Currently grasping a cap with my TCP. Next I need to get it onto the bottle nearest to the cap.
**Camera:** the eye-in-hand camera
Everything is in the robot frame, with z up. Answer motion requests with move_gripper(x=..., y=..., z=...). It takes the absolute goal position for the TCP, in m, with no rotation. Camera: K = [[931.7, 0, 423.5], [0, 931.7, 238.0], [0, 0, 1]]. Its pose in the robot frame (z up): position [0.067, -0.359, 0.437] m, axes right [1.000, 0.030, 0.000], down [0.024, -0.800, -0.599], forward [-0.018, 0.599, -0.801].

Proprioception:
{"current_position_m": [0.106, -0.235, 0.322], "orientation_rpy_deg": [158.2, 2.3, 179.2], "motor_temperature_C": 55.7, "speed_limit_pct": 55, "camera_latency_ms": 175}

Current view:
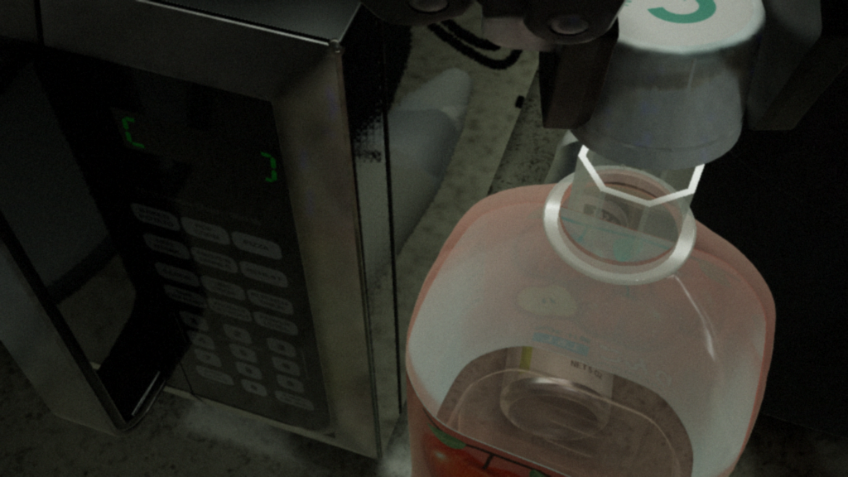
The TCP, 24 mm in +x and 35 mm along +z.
move_gripper(x=0.130, y=-0.235, z=0.357)

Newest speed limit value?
55%
